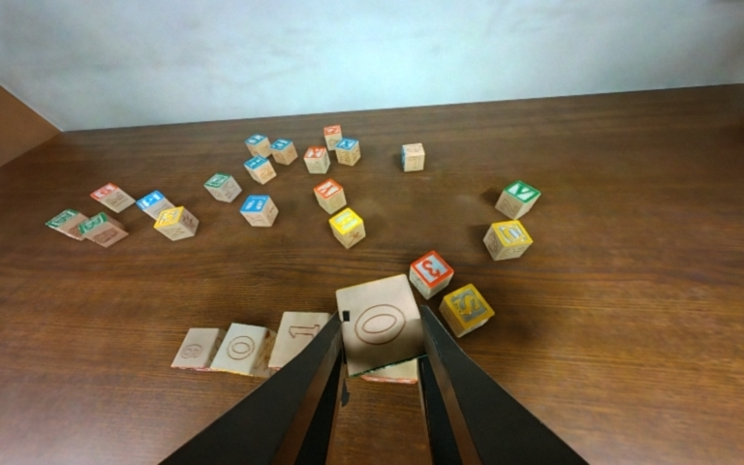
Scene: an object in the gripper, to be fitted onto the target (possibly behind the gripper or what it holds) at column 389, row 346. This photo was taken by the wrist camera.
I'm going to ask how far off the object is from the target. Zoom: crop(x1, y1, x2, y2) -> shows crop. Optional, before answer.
crop(320, 280, 460, 420)
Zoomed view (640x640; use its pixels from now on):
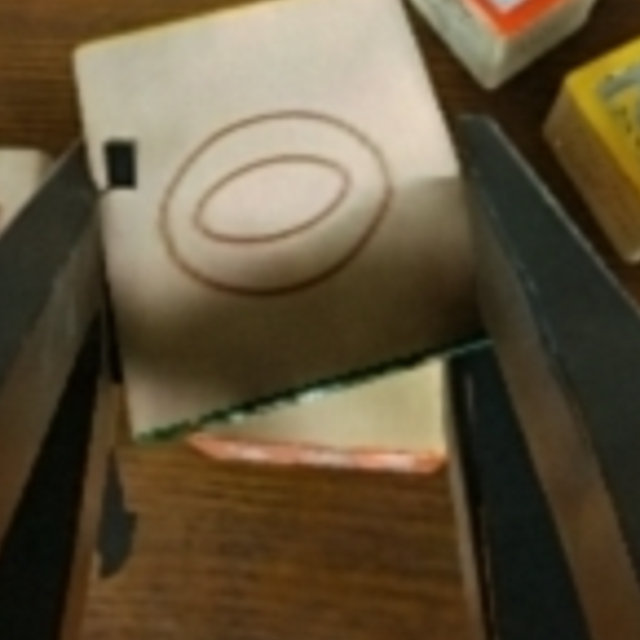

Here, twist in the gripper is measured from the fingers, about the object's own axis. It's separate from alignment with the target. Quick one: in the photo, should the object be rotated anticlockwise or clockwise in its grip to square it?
It should be rotated clockwise in its grip.

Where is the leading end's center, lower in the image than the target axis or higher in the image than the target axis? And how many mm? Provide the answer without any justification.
Higher, 2.6 mm

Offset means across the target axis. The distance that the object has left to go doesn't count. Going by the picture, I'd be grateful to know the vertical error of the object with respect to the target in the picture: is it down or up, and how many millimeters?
Up, 2.6 mm

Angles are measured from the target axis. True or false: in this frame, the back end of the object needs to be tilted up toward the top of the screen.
True

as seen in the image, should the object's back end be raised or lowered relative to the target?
it should be raised.

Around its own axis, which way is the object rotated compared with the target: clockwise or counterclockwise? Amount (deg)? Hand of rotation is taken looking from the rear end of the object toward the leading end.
Counterclockwise, 17 degrees

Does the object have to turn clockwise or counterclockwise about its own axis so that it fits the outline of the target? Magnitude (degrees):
Clockwise, 17 degrees

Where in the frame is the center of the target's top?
(317, 300)

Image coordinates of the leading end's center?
(271, 238)

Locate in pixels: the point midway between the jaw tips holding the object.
(282, 186)

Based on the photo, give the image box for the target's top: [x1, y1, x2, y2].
[186, 167, 448, 460]

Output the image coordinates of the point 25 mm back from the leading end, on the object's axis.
(277, 188)

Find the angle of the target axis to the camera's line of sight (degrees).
10 degrees

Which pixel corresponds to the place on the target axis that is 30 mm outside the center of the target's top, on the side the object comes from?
(309, 242)

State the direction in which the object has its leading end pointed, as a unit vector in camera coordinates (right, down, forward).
[0.01, 0.55, 0.83]

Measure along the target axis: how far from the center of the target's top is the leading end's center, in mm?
Hard to tell from nearly end-on: roughly 8 to 22 mm. A side view would help.

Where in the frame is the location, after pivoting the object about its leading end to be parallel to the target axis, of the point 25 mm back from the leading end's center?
(252, 169)

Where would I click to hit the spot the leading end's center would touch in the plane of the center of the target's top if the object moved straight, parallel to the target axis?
(281, 278)
